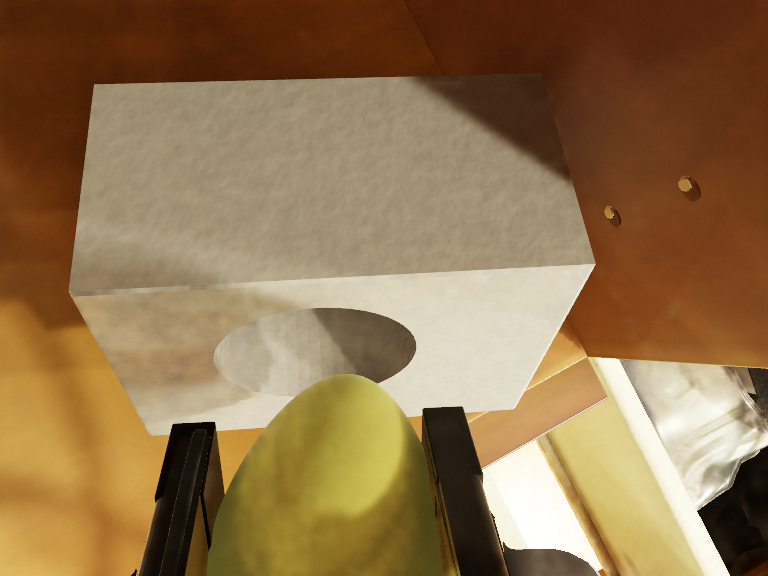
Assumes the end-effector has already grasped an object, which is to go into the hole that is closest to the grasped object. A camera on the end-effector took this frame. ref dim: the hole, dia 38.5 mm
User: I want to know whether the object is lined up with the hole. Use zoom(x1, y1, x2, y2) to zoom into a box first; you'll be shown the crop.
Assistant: zoom(140, 100, 610, 570)
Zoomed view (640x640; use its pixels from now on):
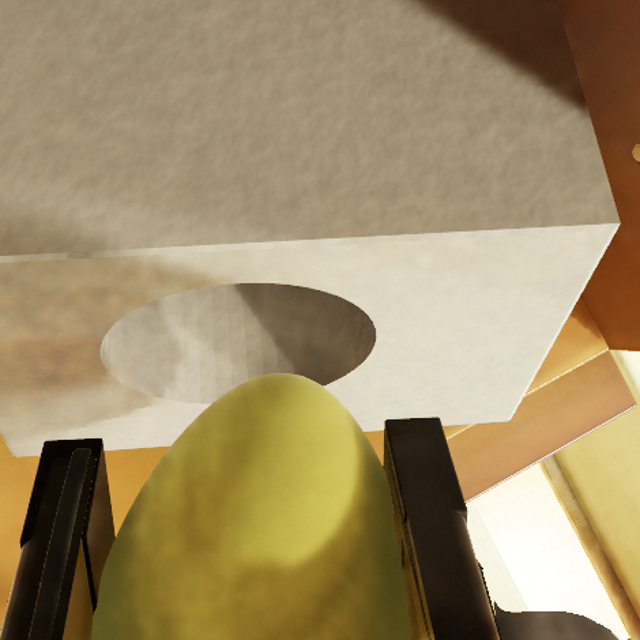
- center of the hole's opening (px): [240, 350]
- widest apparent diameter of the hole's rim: 276 px
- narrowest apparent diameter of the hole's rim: 120 px
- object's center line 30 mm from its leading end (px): [258, 614]
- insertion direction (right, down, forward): [-0.10, -0.86, 0.50]
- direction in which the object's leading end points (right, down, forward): [0.09, -0.82, 0.56]
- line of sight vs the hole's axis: 64°
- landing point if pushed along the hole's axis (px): [283, 320]
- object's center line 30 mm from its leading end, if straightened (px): [309, 618]
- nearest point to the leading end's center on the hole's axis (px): [244, 408]
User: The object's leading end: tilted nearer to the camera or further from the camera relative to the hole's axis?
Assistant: further
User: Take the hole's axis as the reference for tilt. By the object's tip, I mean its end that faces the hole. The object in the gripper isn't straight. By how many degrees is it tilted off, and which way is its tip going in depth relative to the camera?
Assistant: 3°, tip away from the camera
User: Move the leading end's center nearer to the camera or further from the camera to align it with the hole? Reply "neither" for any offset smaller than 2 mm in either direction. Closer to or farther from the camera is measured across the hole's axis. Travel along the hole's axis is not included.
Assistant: further
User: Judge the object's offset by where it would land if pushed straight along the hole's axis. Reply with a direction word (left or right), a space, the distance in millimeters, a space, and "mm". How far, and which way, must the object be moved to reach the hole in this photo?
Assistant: left 6.2 mm
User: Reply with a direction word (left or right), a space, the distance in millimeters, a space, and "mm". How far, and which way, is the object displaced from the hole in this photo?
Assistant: right 6.2 mm
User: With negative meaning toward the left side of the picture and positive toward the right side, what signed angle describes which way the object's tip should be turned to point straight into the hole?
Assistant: -11°
